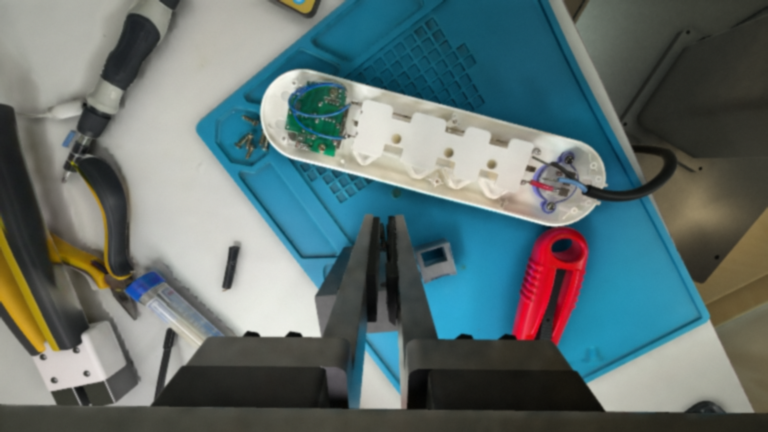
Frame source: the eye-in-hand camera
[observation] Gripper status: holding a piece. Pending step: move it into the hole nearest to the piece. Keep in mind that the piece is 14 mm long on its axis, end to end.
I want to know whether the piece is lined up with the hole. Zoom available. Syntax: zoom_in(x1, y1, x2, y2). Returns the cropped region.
zoom_in(340, 200, 440, 300)
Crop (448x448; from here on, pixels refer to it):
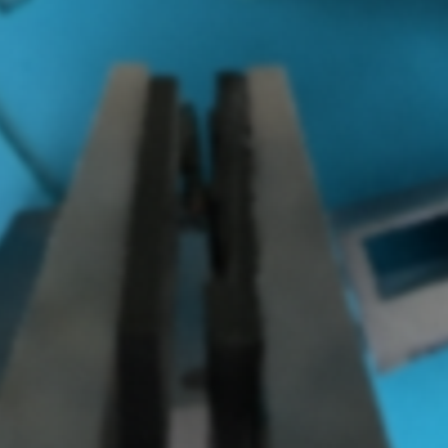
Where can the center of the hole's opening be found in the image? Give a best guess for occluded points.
(211, 377)
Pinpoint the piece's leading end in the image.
(198, 231)
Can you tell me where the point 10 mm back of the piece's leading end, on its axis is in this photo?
(188, 140)
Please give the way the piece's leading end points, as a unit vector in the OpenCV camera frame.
[0.11, 0.98, 0.19]
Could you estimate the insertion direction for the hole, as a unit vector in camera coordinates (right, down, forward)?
[0.11, 0.98, 0.19]
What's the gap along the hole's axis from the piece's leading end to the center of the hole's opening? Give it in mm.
15.8 mm
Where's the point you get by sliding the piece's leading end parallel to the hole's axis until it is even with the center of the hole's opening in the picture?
(214, 369)
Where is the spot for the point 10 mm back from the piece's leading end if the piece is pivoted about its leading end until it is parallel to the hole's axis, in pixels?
(188, 140)
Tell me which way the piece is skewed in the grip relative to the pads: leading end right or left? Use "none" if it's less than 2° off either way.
Right
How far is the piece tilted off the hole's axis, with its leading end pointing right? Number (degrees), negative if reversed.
0
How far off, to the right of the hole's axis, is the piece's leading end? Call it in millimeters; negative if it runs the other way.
0.4
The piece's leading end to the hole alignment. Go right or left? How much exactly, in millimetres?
Left, 0.4 mm
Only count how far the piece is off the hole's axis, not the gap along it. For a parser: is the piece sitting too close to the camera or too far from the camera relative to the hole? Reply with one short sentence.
It is too far from the camera.
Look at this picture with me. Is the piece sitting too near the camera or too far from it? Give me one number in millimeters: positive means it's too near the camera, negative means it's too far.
-1.9 mm
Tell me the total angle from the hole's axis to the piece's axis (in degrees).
0°
